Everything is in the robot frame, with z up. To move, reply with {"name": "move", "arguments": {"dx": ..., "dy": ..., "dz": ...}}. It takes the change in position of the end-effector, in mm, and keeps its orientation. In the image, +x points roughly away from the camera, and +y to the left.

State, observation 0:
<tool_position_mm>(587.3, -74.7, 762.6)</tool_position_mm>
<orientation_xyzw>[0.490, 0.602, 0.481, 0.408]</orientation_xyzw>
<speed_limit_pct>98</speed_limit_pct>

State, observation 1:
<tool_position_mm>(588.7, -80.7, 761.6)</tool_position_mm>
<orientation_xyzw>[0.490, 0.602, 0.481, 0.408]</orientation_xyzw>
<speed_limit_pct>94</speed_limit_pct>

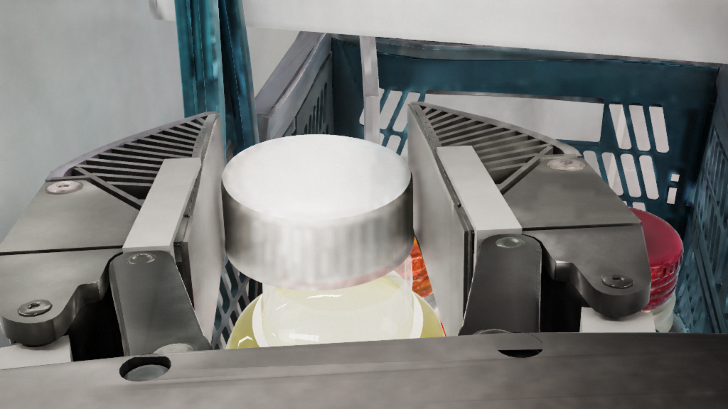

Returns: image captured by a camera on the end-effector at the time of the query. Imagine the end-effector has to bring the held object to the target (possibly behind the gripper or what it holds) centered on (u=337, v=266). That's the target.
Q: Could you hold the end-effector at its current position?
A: {"name": "move", "arguments": {"dx": 0.0, "dy": 0.0, "dz": 0.0}}

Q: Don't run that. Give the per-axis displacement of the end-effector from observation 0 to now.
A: (1.4, -6.0, -1.0)

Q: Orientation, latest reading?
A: [0.490, 0.602, 0.481, 0.408]

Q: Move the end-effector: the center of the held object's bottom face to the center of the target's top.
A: {"name": "move", "arguments": {"dx": 6.3, "dy": -2.8, "dz": -11.7}}
